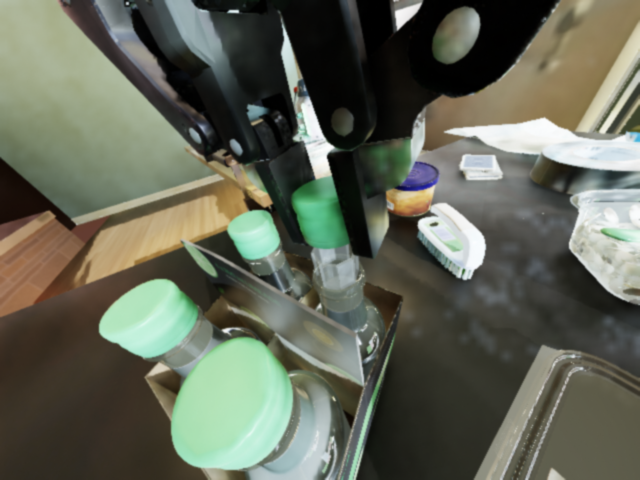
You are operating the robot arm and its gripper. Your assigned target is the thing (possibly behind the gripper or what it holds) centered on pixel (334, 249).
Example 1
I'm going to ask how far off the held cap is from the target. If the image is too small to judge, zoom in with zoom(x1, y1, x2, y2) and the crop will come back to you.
zoom(280, 170, 400, 290)
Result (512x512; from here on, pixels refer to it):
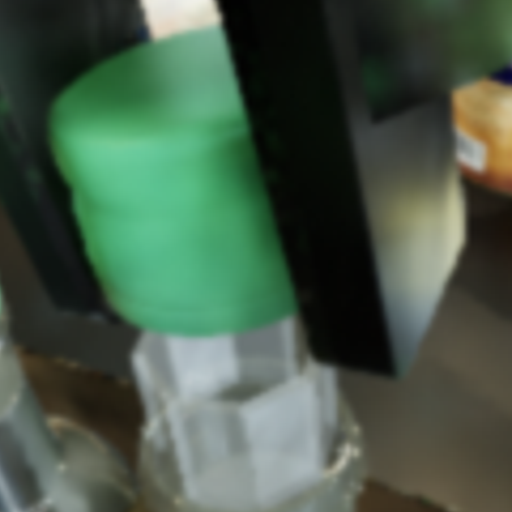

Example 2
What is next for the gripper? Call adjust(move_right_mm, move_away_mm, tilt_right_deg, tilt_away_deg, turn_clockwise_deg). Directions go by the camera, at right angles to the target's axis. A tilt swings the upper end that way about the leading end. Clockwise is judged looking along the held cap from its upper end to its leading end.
adjust(-1.3, -2.4, 4, -4, 0)
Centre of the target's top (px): [230, 340]
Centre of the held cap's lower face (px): [230, 255]
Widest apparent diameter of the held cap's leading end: 264 px
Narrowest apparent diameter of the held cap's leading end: 142 px
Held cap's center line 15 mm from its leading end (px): [195, 112]
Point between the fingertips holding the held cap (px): [255, 281]
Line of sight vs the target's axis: 48°
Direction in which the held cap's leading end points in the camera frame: [0.24, 0.79, 0.56]
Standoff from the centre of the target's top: 8.8 mm
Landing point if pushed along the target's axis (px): [240, 323]
